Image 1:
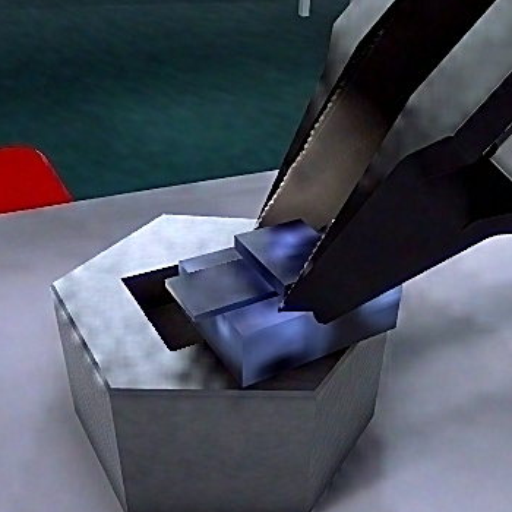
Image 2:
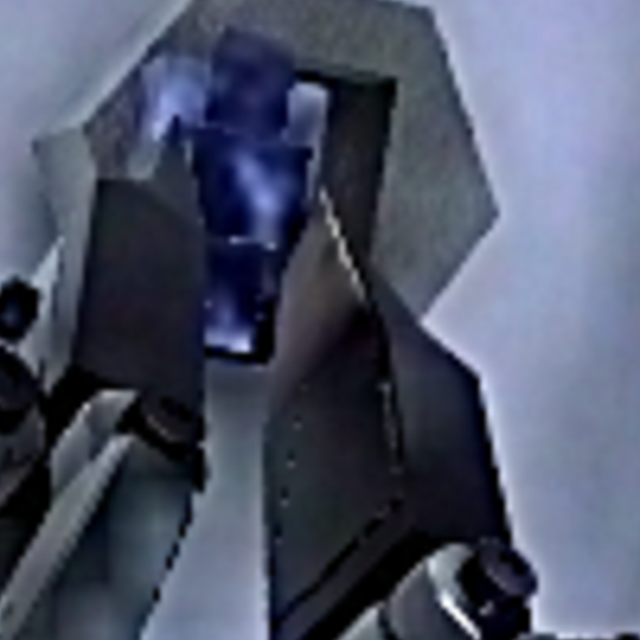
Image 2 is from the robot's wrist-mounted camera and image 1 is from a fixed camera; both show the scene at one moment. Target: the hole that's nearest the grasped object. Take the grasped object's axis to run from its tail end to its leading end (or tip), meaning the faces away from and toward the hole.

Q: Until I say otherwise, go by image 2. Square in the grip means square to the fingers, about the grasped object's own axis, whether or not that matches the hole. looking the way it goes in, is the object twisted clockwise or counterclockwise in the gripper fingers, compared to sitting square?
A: counterclockwise
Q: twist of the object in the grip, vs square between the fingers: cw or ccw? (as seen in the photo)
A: ccw
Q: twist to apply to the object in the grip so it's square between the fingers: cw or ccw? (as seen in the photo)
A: cw
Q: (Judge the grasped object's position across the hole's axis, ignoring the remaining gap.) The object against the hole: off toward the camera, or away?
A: toward the camera
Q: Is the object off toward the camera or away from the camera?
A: toward the camera
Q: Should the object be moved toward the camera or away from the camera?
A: away from the camera
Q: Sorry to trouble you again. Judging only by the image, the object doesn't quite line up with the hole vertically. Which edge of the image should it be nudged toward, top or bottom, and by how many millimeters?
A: Top, 0.8 mm
